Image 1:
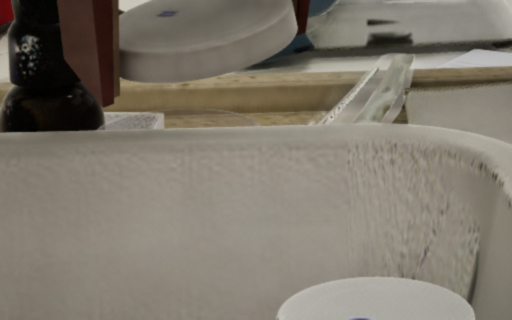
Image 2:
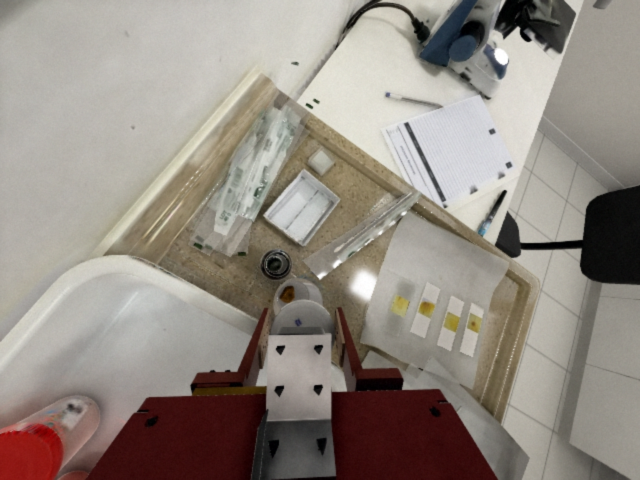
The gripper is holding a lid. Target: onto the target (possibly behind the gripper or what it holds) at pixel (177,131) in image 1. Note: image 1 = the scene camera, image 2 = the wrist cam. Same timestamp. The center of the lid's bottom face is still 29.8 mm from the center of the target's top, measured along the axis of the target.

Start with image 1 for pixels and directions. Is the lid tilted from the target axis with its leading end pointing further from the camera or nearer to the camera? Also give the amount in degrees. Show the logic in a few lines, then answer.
Leading end at (202, 45)
10 mm back along its center line: (195, 12)
If it were straight, that would be at (200, 10)
The difference has a component of 0.7 px nearer to the camera
At about 0.82 px/mm, that's 0.7 / 0.82 = 0.9 mm
Its tail end leans asin(0.9 / 10) = 5° that way, so its leading end points further from the camera
Answer: Further, 5°
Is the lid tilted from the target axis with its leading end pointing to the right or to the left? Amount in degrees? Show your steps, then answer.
Leading end at (202, 45)
10 mm back along its center line: (195, 12)
If it were straight, that would be at (200, 10)
The difference has a component of 5.4 px to the left
At about 3.61 px/mm, that's 5.4 / 3.61 = 1.5 mm
Its tail end leans asin(1.5 / 10) = 9° that way, so its leading end points to the right
Answer: Right, 9°
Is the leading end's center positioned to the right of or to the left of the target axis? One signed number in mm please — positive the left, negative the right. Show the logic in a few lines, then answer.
Leading end at (202, 45), target at (177, 131)
Gap along the axis ≈ 29.8 mm
Pushed straight on, it lands at (206, 147)
Its miss has a component of 28.9 px to the right
Scale that way ≈ 3.46 px/mm
Offset = 28.9 / 3.46 = 8.4 mm
Answer: -8.4
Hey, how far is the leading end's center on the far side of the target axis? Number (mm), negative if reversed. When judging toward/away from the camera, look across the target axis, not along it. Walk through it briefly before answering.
Image 1: leading end at (202, 45), target at (177, 131)
Image 2: leading end at (303, 331), target at (298, 303)
Let g be the gap along the axis, d the offset away from image 1's camera, and s the offset to the right in image 1
s ≈ 8.3 mm
In image 1 it looks 23.6 mm out along the axis: 0.96 g + 0.29 d = 23.6
In image 2 it looks -12.2 mm across the axis (right is positive): 0.93 d + 0.38 s = -12.2
Solving: g = 29.6 mm, d = -16.5 mm
Answer: -16.5
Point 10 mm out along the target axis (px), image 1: (175, 99)
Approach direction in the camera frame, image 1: [0.03, 0.95, 0.31]
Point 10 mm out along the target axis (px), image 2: (300, 305)
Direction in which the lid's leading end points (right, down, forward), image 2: [-0.06, 0.12, 0.99]
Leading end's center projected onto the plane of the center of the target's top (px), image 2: (298, 323)
